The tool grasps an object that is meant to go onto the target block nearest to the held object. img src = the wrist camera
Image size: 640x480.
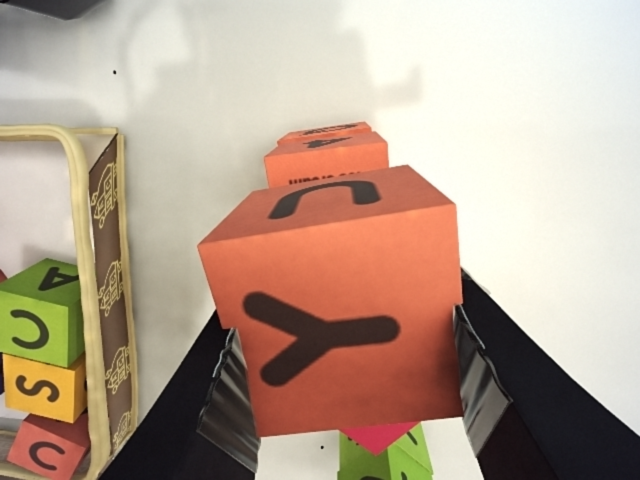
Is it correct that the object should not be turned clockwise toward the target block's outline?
No

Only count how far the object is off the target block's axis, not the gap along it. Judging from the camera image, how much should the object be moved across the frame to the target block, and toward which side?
3.9 mm toward the left

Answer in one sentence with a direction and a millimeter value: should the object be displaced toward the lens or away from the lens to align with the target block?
It should be displaced 4.0 mm toward the lens.

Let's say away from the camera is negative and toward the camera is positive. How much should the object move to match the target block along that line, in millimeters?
+4.0 mm
